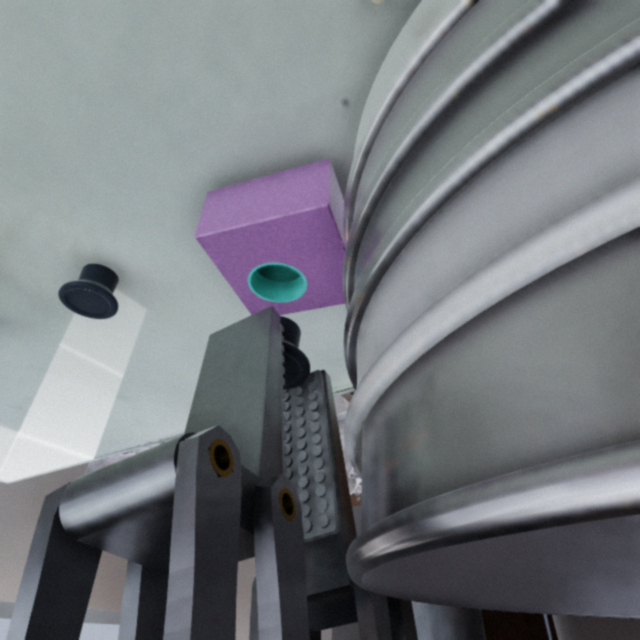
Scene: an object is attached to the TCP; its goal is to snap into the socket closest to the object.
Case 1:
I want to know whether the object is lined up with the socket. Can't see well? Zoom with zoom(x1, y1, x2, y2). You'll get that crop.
zoom(220, 230, 340, 350)
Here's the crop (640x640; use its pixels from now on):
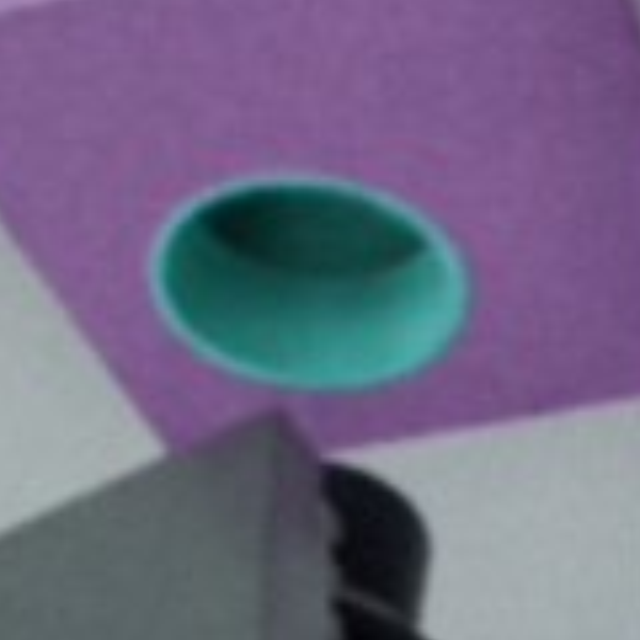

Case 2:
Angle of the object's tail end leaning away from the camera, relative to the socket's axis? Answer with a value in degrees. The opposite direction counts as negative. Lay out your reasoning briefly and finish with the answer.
If it were straight, the object would be seen about 55° from end-on
It's seen about 48° from end-on
Its tail end leans 55 - 48 = 7° towards the camera, so its leading end points away from the camera
Answer: -7
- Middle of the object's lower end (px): x=309, y=539
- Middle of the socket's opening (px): x=306, y=286
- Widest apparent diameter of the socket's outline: 288 px
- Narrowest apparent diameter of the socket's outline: 190 px
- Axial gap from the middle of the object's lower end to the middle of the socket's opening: 22.2 mm
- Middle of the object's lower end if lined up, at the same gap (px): x=276, y=536
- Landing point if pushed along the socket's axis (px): x=337, y=289
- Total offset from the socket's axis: 2.2 mm
